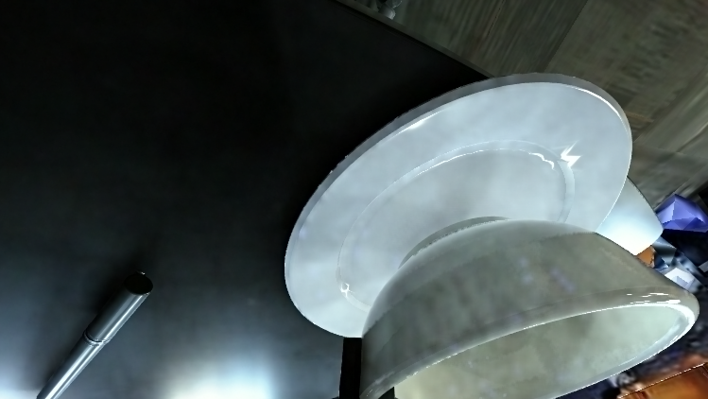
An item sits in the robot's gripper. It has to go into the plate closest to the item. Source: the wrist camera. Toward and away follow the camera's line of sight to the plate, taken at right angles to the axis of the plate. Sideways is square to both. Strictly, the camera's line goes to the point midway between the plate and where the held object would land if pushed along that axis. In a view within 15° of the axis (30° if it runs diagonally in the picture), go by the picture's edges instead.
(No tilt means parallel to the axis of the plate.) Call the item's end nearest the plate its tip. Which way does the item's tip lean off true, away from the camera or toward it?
Away
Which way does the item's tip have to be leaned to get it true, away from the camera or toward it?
Toward
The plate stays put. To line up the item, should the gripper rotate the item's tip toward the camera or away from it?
Rotate the tip 3° toward the camera.
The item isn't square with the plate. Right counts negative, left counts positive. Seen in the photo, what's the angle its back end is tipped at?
4°
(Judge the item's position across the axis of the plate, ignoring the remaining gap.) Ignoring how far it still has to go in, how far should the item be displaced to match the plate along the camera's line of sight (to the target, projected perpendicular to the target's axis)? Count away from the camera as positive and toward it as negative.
+9.6 mm
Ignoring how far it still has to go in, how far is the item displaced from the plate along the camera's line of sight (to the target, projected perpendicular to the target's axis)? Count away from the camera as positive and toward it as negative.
-9.6 mm
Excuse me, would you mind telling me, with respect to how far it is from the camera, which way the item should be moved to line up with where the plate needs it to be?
Farther from the camera
